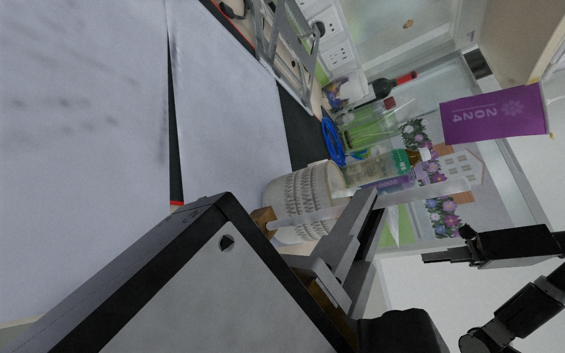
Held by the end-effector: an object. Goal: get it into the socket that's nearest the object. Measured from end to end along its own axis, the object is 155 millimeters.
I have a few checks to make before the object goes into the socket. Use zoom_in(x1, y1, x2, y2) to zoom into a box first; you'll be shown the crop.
zoom_in(220, 180, 320, 280)
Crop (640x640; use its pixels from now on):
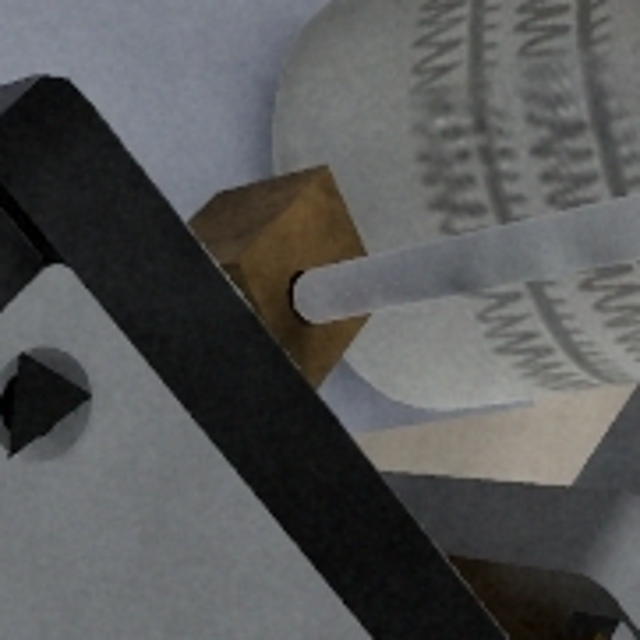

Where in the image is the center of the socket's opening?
(304, 298)

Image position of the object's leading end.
(308, 297)

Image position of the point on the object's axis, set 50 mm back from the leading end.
(576, 239)

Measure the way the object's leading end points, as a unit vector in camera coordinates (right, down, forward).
[-0.72, 0.29, 0.63]

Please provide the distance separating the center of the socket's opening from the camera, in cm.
22.8 cm

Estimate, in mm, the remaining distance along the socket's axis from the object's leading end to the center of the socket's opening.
3.1 mm

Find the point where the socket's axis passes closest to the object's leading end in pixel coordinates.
(320, 294)

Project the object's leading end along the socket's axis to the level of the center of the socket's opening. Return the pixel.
(291, 301)

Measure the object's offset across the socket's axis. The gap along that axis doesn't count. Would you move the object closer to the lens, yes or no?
No

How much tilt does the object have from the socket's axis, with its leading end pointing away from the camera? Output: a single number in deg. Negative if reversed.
12.9

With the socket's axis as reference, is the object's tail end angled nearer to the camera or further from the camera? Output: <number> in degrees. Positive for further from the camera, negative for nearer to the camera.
-12.9

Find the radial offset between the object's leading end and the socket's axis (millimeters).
3.5 mm
